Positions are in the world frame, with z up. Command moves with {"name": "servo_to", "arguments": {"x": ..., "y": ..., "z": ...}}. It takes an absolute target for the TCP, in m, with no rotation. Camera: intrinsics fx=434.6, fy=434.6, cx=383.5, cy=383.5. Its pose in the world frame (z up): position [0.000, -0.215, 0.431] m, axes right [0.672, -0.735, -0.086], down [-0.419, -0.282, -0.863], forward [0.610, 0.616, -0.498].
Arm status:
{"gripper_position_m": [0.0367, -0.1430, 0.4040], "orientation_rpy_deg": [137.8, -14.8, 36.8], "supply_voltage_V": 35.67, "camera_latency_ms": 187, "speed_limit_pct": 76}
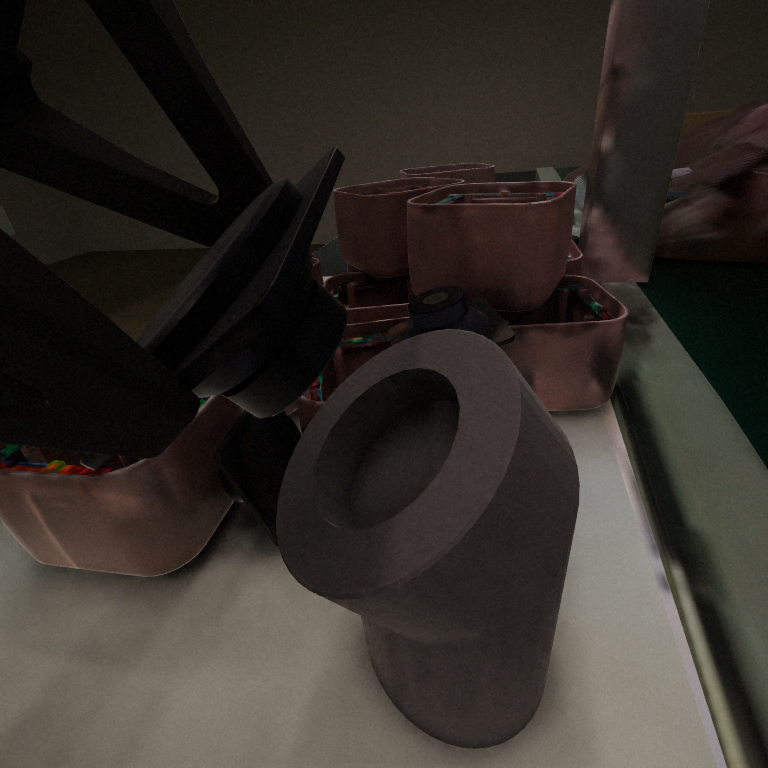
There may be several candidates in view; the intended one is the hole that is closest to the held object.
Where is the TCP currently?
[0.0367, -0.1430, 0.4040]
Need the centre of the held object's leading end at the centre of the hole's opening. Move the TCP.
{"name": "servo_to", "arguments": {"x": 0.0499, "y": -0.1494, "z": 0.3784}}
